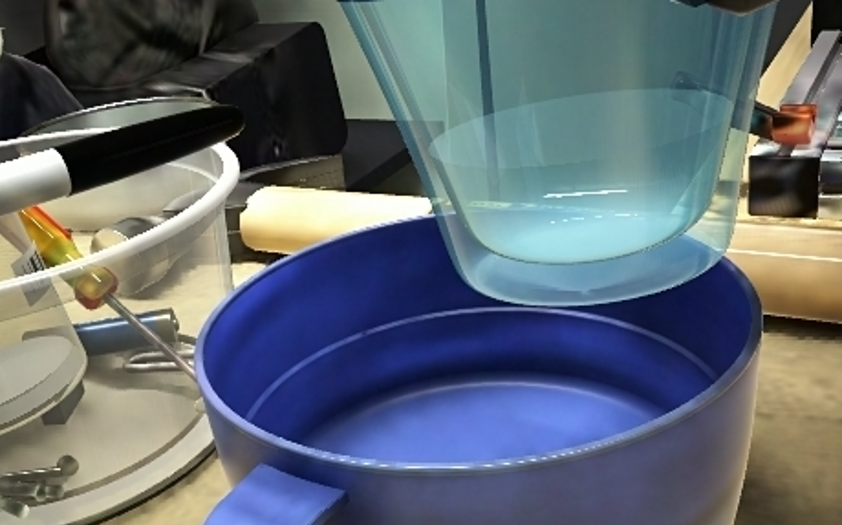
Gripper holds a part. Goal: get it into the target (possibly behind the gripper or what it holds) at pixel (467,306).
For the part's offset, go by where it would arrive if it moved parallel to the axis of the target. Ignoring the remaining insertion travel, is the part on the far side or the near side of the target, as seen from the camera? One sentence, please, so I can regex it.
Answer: It is on the far side.
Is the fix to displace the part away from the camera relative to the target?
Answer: No
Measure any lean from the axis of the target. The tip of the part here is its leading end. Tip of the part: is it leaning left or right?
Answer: Right.
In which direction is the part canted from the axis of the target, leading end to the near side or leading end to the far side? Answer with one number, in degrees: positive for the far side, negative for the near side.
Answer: -4
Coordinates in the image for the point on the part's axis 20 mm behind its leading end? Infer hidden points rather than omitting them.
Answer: (579, 161)
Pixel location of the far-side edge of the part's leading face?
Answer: (582, 220)
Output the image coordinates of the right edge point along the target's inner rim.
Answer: (746, 288)
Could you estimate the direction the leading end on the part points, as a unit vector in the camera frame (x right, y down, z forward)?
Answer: [0.18, 0.92, 0.34]
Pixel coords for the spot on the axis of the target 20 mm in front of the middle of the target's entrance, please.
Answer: (458, 210)
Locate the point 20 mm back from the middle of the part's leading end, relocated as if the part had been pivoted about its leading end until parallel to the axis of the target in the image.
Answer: (586, 162)
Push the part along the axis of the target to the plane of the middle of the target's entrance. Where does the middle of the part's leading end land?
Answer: (591, 276)
